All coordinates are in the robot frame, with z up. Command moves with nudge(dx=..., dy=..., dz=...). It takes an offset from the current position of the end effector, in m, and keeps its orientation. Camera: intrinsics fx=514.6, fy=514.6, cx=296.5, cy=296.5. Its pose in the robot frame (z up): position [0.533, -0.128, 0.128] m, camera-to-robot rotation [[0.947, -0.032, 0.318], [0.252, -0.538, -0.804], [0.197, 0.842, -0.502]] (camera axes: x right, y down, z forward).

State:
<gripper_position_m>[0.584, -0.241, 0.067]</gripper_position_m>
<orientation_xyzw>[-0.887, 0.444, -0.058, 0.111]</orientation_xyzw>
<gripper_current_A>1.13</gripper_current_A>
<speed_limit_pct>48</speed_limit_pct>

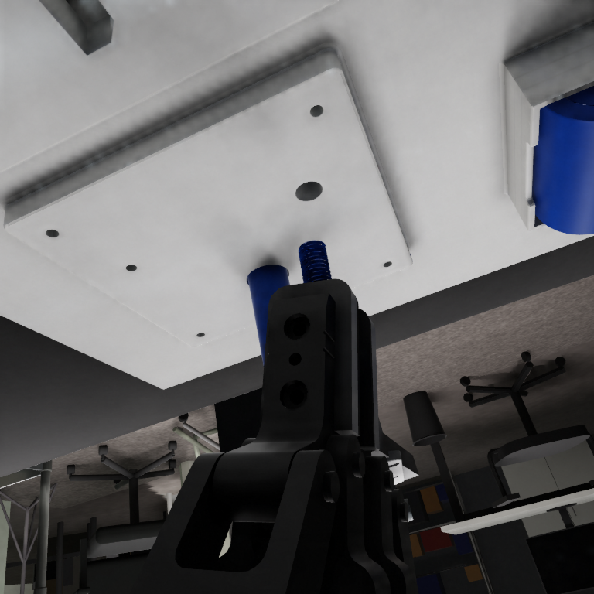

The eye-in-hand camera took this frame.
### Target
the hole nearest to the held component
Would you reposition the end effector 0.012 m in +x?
nudge(dx=0.012, dy=0.000, dz=0.000)

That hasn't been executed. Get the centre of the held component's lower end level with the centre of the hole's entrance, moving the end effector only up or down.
nudge(dx=0.000, dy=0.000, dz=-0.027)
